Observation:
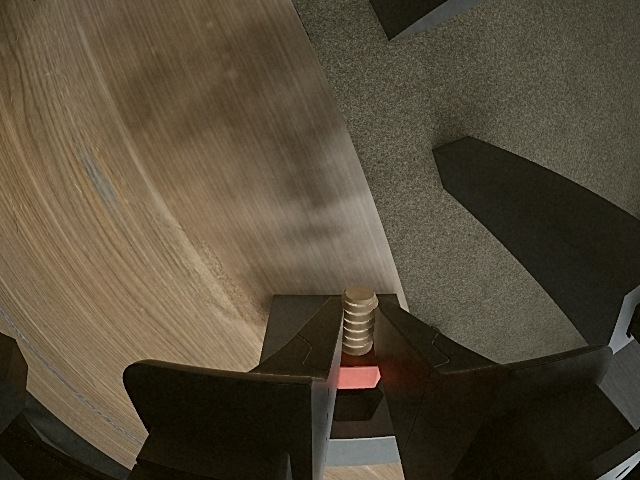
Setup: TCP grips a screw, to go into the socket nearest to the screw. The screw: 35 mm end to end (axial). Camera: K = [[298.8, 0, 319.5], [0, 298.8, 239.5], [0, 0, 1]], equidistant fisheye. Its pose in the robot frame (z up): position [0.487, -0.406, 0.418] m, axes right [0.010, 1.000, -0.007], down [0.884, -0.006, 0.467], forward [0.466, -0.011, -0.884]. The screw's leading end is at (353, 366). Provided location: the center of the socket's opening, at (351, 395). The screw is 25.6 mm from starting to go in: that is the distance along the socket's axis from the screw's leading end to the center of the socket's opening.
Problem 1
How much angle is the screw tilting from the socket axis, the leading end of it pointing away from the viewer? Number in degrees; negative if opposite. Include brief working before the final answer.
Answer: If it were straight, the screw would be seen about 38° from end-on
It's seen about 44° from end-on
Its back end leans 44 - 38 = 6° away from the viewer, so its leading end points toward the viewer
So: -6
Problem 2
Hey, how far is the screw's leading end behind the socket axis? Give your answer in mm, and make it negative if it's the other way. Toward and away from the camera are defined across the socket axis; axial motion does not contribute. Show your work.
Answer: Leading end at (353, 366), socket at (351, 395)
Gap along the axis ≈ 25.6 mm
Pushed straight in, it lands at (349, 399)
Its miss has a component of 3.9 px toward the viewer
Scale that way ≈ 1.77 px/mm
Offset = 3.9 / 1.77 = 2.2 mm
So: -2.2
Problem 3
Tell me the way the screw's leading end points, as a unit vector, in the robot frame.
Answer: [0.99, -0.02, 0.10]
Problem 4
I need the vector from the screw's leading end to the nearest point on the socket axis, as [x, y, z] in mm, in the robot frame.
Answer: [0.0, 0.8, -2.1]
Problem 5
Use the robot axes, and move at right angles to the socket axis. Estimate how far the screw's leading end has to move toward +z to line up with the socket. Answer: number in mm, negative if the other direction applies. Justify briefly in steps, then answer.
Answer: Move to the right ≈ 0.5 mm, along [0.00, 0.99, 0.16]
Move away from the viewer ≈ 2.2 mm, along [0.00, 0.16, -0.99]
z: 0.5 × 0.16 + 2.2 × -0.99 = -2.1 mm
So: -2.1
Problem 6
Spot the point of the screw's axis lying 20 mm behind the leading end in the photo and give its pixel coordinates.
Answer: (357, 328)
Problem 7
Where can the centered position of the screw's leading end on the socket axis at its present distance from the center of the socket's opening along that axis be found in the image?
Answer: (354, 362)
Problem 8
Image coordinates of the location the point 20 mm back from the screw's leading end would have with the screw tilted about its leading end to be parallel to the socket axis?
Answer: (356, 332)
